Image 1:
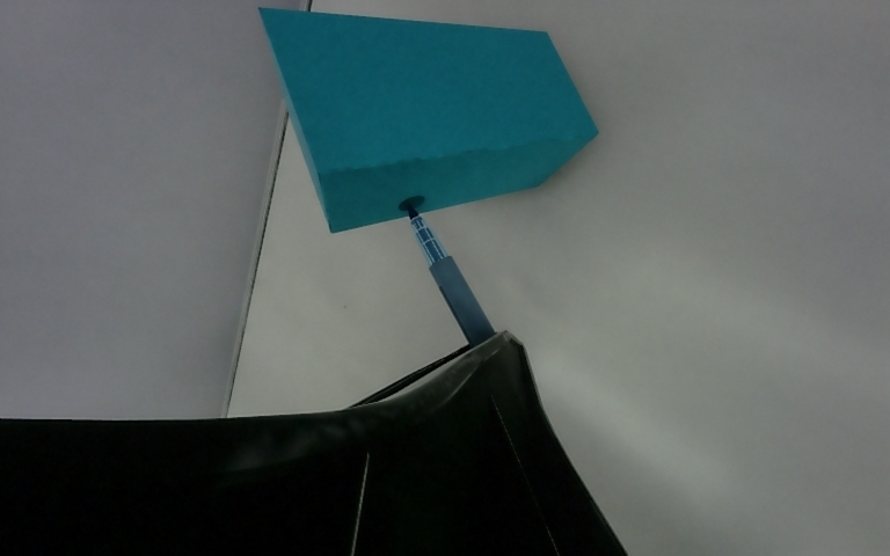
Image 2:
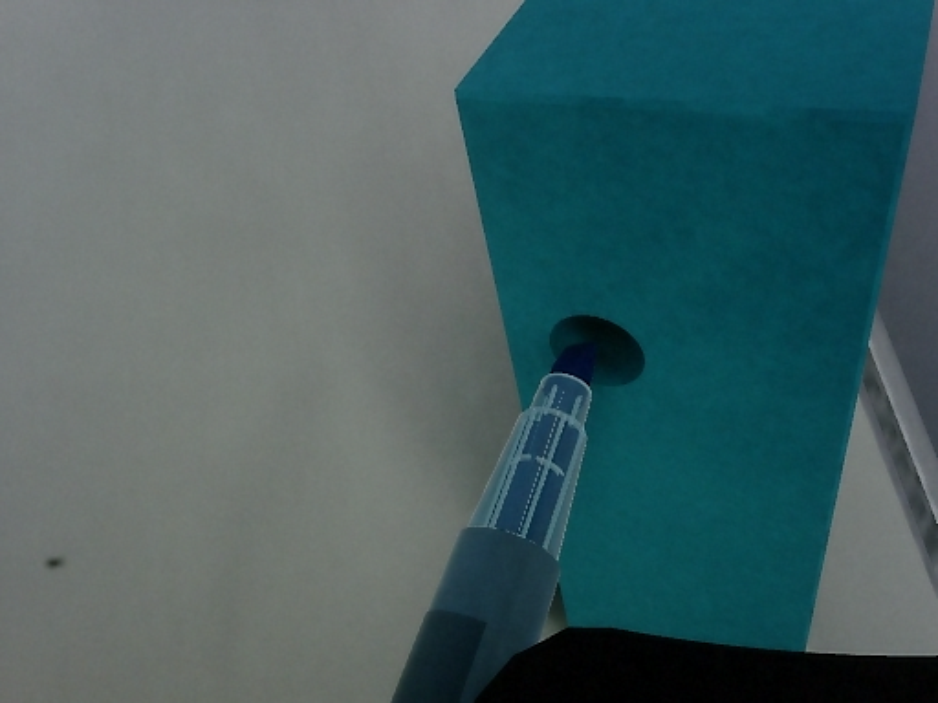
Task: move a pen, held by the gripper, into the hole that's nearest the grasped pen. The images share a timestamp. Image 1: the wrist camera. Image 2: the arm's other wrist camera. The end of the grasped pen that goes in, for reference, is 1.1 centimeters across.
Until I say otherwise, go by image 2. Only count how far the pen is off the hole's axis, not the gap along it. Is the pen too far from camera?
No
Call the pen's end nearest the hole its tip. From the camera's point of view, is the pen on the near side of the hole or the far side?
The near side.
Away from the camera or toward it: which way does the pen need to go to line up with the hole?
away
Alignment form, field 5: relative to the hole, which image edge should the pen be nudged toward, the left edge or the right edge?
Right edge
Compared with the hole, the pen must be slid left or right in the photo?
Right
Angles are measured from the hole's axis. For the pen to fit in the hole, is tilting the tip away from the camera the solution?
Yes
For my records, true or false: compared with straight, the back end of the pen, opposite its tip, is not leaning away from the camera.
False
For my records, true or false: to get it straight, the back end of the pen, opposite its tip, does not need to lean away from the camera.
True
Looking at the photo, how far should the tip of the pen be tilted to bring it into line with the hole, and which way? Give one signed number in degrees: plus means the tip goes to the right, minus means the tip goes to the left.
4°
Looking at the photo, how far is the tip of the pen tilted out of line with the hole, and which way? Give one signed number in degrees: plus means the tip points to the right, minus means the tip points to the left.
-4°
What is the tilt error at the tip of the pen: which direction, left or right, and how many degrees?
Left, 4°
